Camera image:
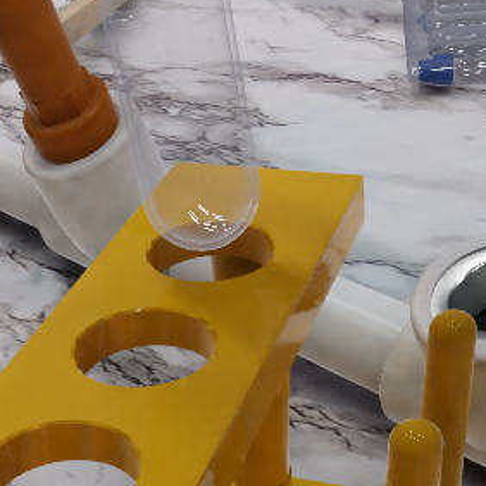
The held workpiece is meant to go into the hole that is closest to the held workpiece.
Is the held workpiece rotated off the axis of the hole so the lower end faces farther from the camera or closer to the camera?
Closer

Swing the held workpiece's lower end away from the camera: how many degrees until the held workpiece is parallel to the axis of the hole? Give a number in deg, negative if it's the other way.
11

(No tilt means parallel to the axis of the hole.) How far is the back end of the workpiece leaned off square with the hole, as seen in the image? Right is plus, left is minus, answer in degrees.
-7°

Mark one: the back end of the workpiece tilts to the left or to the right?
left

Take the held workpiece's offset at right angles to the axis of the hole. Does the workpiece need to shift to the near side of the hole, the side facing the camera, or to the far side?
far

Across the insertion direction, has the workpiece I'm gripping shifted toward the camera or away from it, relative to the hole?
It has shifted toward the camera.

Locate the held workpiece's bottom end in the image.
(212, 247)

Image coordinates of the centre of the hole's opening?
(210, 249)

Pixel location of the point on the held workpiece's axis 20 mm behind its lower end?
(188, 125)

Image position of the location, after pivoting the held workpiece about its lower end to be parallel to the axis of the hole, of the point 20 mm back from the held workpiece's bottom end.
(204, 130)

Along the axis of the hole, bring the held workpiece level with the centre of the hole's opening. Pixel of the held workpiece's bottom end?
(213, 265)

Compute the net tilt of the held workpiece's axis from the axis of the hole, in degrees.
13
